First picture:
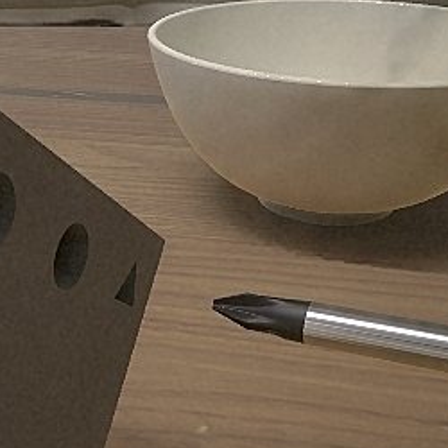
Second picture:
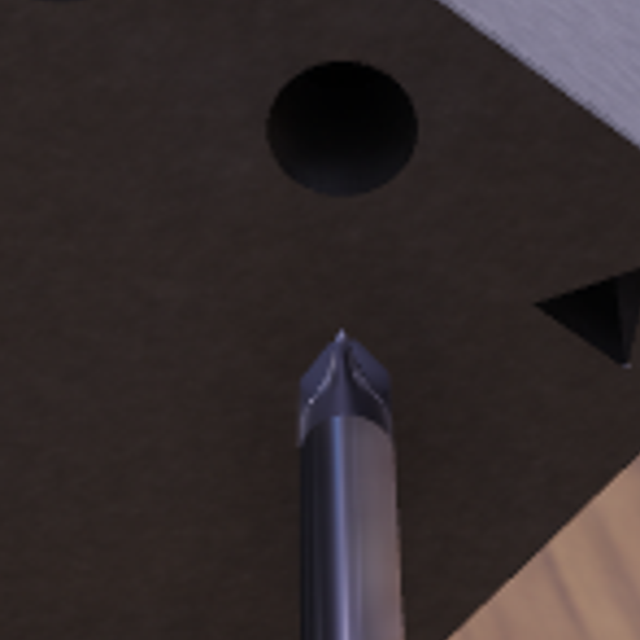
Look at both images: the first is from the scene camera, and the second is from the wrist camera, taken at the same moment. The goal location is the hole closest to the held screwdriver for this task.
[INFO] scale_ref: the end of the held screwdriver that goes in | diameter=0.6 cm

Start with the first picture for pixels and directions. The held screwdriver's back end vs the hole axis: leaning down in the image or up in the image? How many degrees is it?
3.3 degrees up
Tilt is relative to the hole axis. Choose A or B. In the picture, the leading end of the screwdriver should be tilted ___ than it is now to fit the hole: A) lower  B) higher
B
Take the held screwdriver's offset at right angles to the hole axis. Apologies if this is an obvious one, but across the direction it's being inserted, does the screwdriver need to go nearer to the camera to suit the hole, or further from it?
nearer
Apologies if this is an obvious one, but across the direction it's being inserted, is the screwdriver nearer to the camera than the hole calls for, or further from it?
further
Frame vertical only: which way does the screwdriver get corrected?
Toward the top
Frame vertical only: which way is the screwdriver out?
Toward the bottom
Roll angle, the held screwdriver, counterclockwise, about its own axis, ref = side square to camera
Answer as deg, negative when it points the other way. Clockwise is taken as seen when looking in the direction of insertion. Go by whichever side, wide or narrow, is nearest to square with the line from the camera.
-8.7
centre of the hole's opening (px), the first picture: (71, 256)
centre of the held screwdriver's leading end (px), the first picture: (213, 304)
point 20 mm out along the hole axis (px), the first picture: (189, 285)
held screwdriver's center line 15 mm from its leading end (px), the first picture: (316, 324)
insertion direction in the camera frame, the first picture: [-0.86, -0.22, 0.46]
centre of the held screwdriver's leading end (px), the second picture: (343, 342)
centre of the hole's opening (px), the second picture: (342, 129)
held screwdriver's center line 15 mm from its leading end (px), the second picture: (346, 464)
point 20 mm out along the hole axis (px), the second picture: (342, 281)
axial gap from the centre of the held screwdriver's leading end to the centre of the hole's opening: 23.9 mm
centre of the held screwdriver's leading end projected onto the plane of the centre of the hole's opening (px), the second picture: (343, 157)
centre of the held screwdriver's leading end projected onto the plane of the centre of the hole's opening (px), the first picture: (72, 269)
